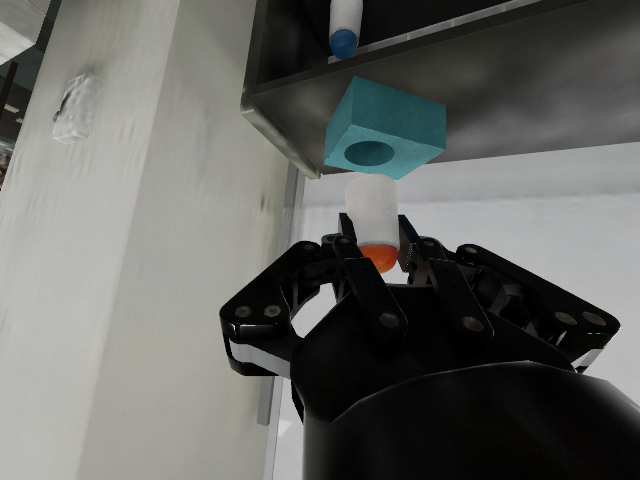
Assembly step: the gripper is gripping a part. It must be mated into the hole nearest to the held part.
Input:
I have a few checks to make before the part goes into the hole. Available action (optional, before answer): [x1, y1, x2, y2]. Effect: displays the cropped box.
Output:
[260, 60, 510, 310]
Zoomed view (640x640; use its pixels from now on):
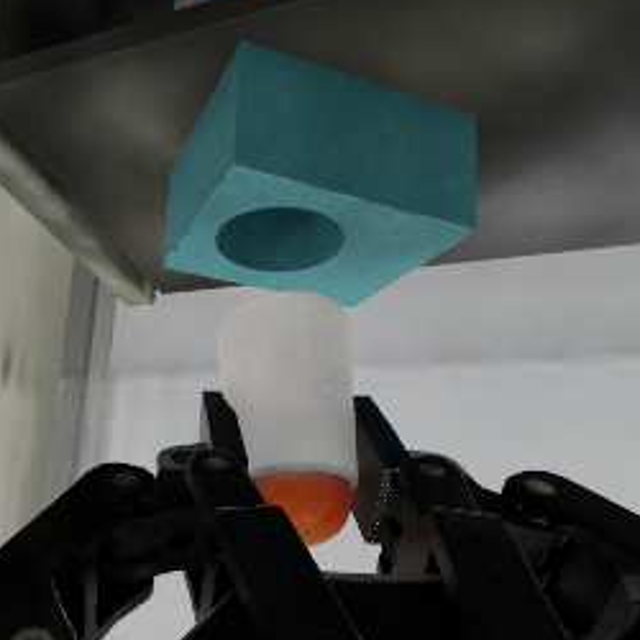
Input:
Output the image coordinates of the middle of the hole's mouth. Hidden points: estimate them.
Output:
(278, 242)
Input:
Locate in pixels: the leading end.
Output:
(281, 327)
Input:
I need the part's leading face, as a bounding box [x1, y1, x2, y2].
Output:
[217, 287, 348, 360]
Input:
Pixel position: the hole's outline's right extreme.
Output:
(344, 241)
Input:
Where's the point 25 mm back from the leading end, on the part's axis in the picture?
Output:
(287, 412)
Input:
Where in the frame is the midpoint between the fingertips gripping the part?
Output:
(278, 426)
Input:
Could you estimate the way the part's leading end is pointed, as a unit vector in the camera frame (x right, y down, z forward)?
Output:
[0.02, -0.93, 0.36]
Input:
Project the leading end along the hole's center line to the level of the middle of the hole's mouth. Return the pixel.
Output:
(287, 216)
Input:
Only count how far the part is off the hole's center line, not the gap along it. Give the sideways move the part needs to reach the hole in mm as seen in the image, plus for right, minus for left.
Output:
-2 mm
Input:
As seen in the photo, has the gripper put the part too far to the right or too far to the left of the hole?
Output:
It has put it too far to the right.
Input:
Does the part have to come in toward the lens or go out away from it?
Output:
out
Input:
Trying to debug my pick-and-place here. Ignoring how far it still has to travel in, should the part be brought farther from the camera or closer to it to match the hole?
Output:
Farther
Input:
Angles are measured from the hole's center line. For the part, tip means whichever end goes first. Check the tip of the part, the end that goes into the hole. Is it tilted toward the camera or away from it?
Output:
Away from it
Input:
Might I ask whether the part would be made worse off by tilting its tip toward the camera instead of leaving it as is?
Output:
No
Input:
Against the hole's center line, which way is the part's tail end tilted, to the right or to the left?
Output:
right
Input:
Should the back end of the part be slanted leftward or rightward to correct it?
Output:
It should be slanted leftward.
